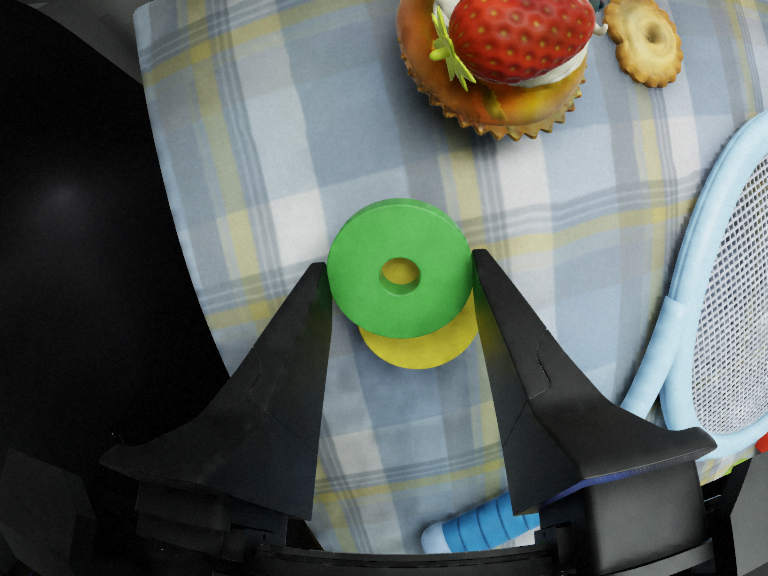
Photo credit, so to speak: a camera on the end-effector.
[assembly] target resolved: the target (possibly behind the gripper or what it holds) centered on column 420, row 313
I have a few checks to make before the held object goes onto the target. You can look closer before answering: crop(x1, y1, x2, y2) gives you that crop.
crop(250, 80, 610, 440)
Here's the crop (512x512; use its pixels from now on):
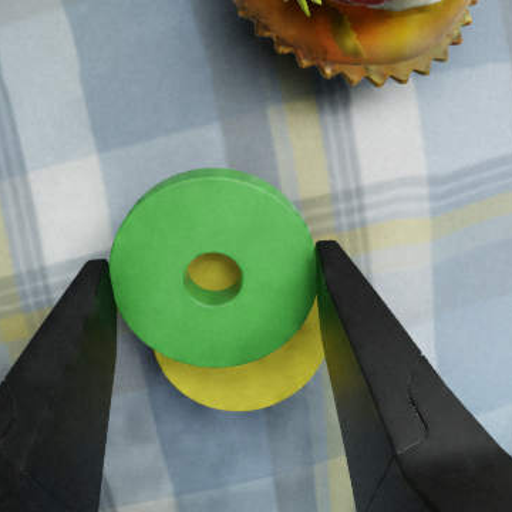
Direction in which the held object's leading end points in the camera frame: [0.08, -0.45, 0.89]
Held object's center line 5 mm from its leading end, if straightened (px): [215, 271]
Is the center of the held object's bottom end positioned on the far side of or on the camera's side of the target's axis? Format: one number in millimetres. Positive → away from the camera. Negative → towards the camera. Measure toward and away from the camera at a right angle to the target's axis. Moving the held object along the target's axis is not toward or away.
-18.7
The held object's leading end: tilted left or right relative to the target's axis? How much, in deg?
Right, 8°
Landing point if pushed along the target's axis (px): [213, 260]
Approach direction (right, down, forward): [-0.02, -0.30, 0.95]
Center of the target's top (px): [243, 331]
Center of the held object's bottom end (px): [214, 265]
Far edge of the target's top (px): [264, 409]
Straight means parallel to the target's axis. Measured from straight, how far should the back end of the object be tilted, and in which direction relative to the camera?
7°, toward the camera
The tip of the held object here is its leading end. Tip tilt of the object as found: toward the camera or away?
As found, the tip is tilted 7° toward the camera.
